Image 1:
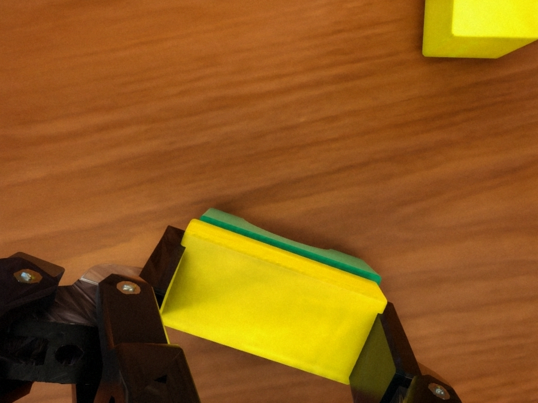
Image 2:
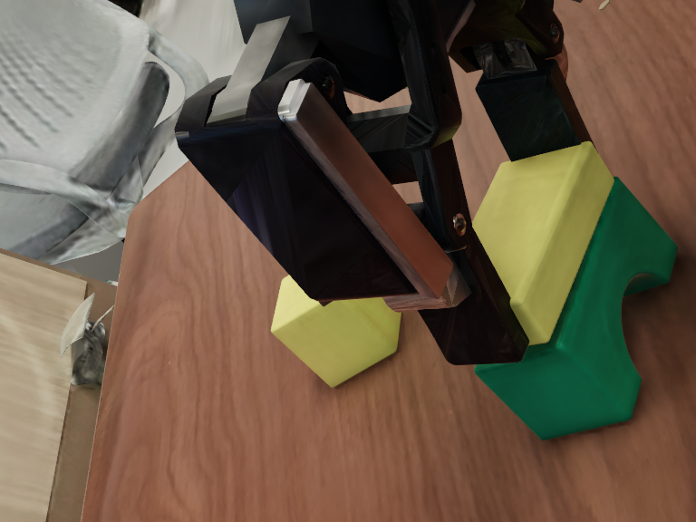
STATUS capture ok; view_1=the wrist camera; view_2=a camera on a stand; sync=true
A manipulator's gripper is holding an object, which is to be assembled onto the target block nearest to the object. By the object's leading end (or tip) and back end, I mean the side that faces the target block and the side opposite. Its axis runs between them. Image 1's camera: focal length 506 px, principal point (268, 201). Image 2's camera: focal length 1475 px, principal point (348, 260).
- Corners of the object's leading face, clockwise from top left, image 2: (526, 201), (617, 180), (550, 344), (452, 359)
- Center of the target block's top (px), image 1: (277, 289)
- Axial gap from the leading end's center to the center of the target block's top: 4 mm

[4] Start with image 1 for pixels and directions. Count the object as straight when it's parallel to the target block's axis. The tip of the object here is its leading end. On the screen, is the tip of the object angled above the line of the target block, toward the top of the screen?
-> Yes

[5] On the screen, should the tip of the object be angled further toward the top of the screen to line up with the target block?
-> No
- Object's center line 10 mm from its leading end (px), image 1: (271, 305)
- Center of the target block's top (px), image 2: (545, 270)
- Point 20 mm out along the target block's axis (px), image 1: (279, 307)
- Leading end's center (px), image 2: (537, 267)
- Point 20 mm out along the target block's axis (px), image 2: (498, 219)

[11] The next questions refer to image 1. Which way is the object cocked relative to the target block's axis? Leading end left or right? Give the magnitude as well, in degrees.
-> Left, 1°

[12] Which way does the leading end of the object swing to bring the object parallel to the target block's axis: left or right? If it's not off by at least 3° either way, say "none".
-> none
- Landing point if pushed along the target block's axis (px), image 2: (545, 276)

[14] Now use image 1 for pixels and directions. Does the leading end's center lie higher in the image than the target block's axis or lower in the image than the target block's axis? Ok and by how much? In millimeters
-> 0 mm
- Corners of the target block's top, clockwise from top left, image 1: (200, 213), (383, 277), (352, 363), (170, 301)
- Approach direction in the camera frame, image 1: [-0.02, -0.07, 1.00]
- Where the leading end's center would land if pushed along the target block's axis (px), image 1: (269, 288)
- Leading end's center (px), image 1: (270, 291)

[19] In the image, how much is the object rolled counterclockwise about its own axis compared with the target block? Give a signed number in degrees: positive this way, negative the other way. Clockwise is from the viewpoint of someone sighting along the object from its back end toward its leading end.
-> -1
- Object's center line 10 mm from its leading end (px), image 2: (518, 239)

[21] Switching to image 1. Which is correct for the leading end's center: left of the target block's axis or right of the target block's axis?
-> Left

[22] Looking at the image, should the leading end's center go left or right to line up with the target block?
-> Right

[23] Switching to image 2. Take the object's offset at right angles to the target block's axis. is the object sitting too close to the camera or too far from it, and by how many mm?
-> too close to the camera, 2 mm

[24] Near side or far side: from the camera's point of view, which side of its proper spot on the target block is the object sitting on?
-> Near side
